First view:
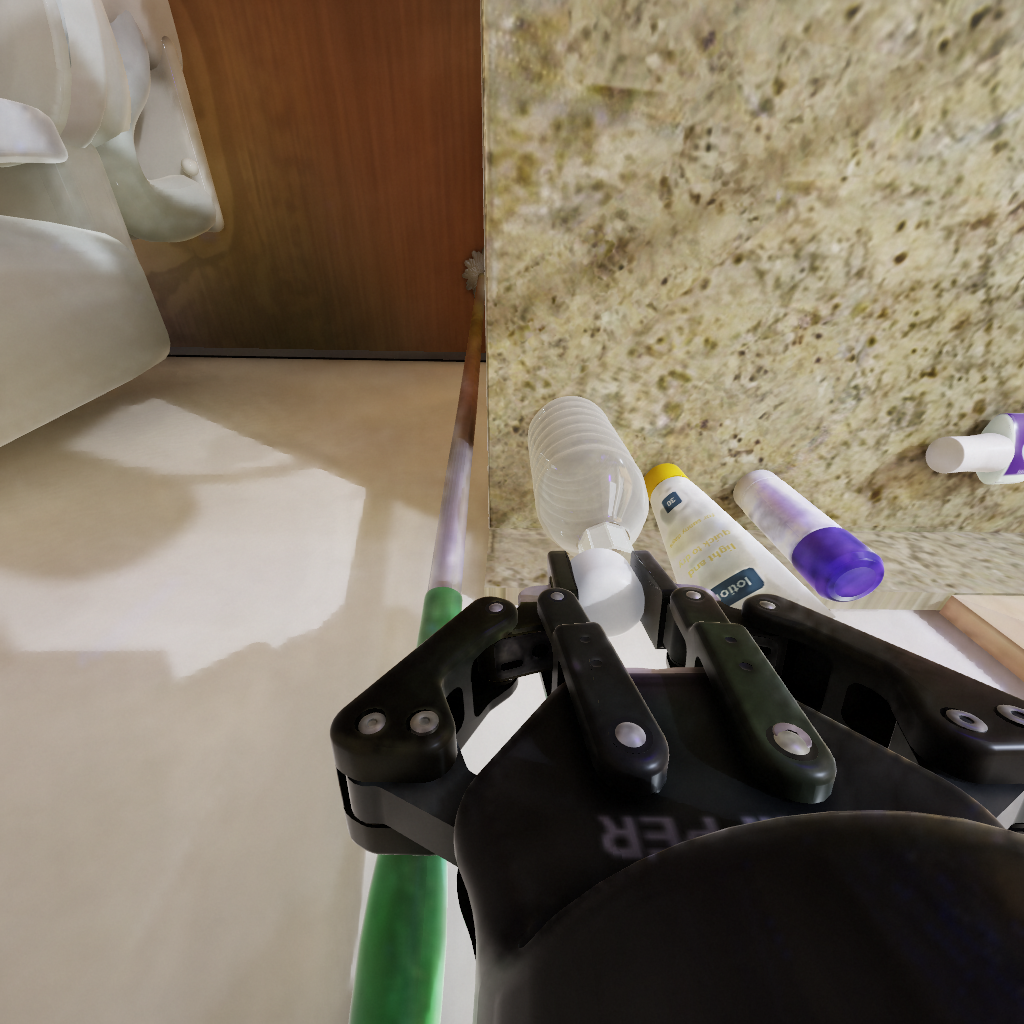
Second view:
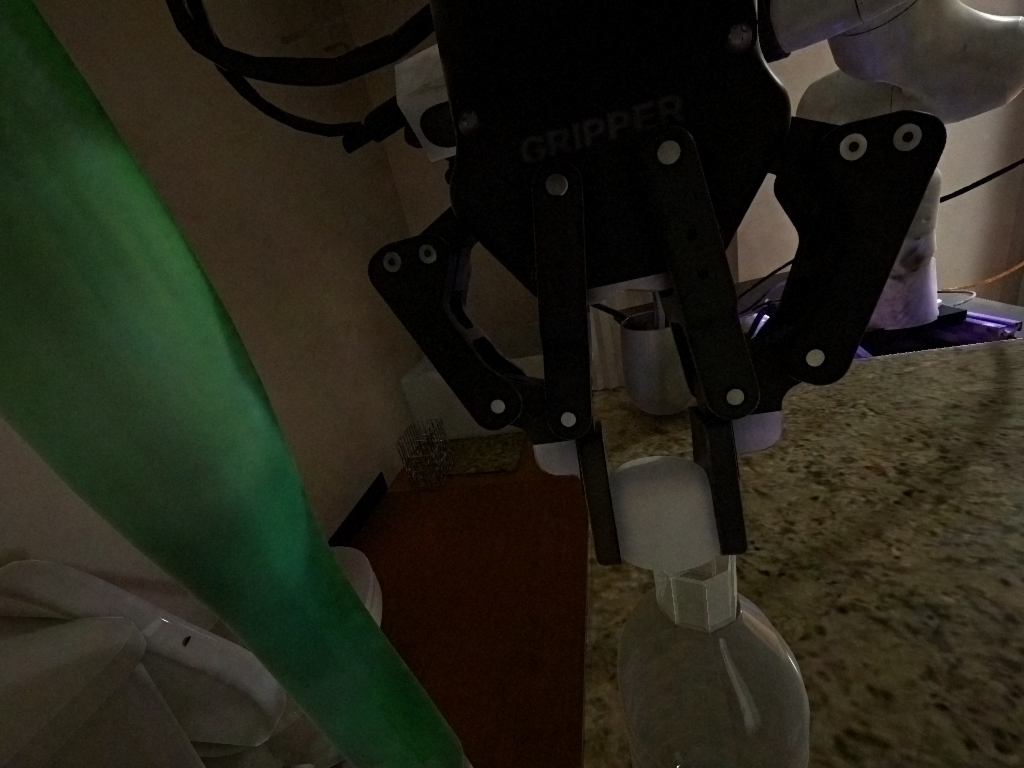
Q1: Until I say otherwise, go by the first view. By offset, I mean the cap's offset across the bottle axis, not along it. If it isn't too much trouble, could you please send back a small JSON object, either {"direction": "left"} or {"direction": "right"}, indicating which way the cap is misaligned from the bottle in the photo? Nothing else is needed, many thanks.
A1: {"direction": "left"}
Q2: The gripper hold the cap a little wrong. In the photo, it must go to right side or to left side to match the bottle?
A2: Right side
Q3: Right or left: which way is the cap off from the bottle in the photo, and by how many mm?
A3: Left, 7.2 mm
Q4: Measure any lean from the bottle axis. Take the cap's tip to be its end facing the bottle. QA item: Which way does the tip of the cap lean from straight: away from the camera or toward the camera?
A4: The tip leans 15° away from the camera.
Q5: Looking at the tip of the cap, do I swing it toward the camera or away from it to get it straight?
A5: Toward
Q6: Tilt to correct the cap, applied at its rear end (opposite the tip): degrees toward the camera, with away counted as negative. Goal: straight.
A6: -15°
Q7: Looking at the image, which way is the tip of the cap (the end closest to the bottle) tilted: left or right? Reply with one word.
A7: left
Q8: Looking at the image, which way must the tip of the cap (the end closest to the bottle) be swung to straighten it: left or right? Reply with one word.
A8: right
